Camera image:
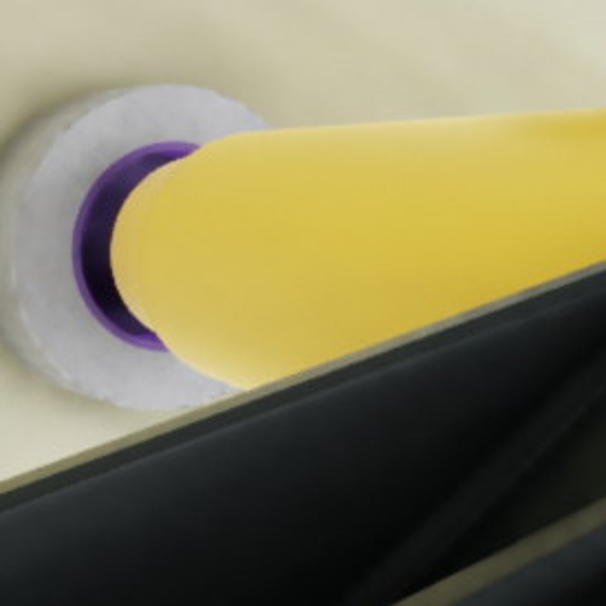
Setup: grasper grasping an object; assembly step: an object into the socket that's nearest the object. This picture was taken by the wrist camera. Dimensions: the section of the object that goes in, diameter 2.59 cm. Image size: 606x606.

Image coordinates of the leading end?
[200, 248]
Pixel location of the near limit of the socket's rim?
[80, 238]
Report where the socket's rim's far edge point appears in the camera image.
[261, 253]
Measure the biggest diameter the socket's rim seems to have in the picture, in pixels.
194 px
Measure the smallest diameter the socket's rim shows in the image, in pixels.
179 px
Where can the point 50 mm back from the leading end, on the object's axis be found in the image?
[374, 273]
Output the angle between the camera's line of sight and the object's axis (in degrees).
21 degrees
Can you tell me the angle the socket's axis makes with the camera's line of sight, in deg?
23 degrees
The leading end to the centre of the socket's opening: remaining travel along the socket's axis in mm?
13.6 mm
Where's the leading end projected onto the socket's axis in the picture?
[215, 249]
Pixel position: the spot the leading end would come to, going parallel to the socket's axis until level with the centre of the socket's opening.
[159, 244]
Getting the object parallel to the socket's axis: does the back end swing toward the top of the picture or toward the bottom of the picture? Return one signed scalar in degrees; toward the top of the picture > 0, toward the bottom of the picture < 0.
1
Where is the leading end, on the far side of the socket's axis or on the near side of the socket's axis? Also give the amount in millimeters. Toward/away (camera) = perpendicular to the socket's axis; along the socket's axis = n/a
near side, 2.2 mm
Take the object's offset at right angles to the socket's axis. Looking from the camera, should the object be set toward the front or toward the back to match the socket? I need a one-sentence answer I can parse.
It should be set toward the back.
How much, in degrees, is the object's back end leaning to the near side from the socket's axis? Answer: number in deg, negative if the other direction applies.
3
